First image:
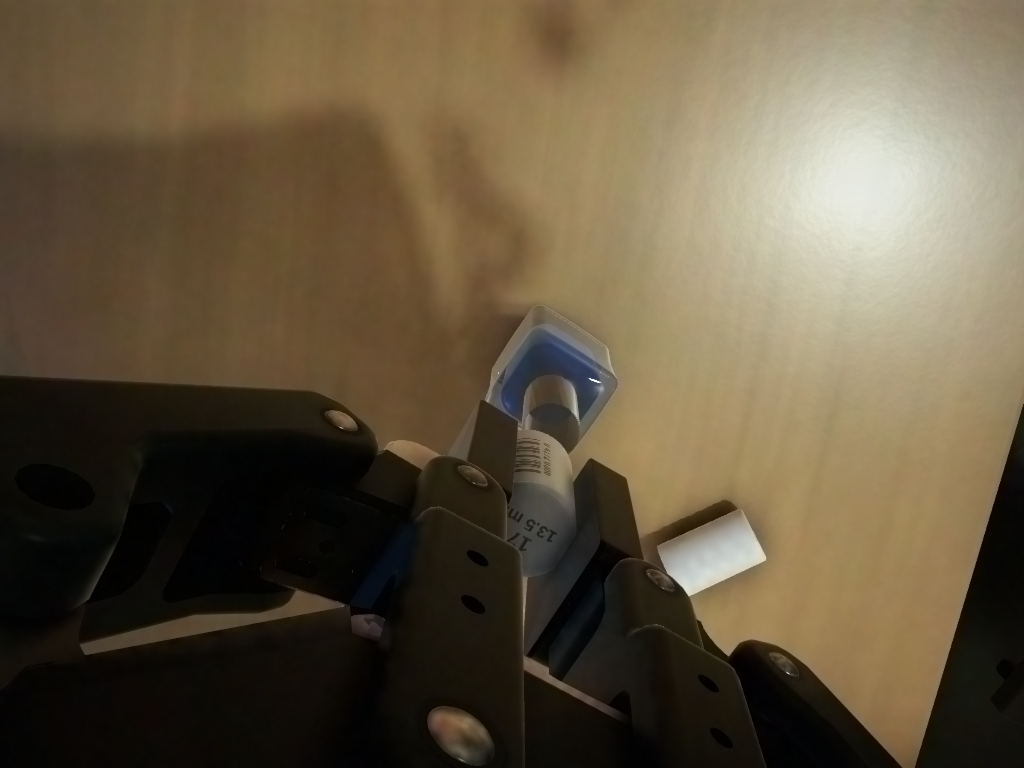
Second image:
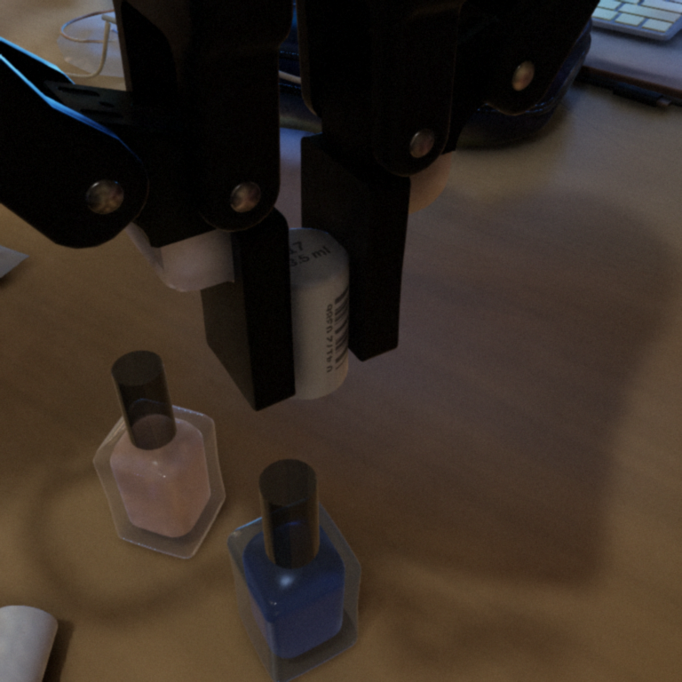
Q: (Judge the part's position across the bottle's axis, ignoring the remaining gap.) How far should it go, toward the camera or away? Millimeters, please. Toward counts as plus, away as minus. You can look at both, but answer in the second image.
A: +2.8 mm
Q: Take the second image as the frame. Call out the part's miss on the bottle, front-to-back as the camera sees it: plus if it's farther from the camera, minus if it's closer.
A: +2.8 mm
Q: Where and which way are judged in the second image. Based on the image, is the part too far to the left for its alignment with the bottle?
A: No
